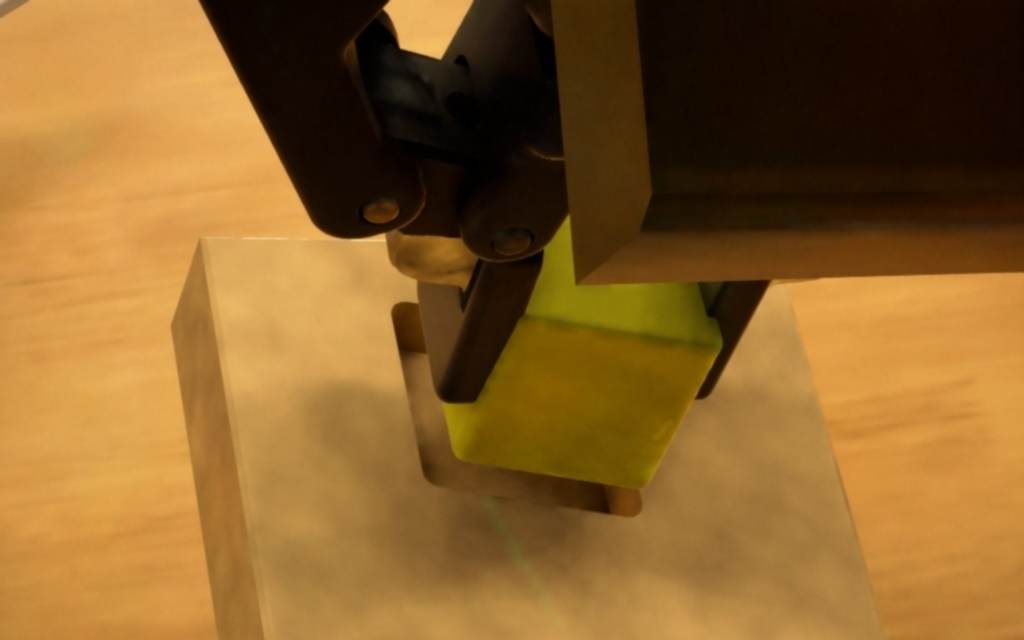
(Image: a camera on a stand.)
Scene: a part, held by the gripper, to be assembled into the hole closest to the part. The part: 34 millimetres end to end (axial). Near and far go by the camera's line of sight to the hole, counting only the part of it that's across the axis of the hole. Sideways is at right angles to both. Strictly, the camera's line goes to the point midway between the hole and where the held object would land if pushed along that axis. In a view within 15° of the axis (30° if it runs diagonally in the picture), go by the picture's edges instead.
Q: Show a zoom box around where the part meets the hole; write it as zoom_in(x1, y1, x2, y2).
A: zoom_in(280, 150, 770, 640)
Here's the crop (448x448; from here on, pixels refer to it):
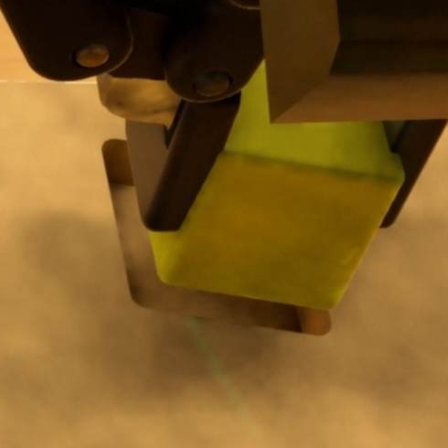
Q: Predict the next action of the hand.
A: Move the part 1.4 mm left and 3.1 mm to the far side. Then push it straight in.
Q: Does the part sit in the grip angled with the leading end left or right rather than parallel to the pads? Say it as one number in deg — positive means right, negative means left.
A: -2
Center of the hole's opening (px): (215,236)
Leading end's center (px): (231,223)
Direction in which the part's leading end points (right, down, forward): [-0.26, 0.59, 0.77]
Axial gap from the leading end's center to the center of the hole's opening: 8.6 mm
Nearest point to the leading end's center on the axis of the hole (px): (230,205)
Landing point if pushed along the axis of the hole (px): (216,254)
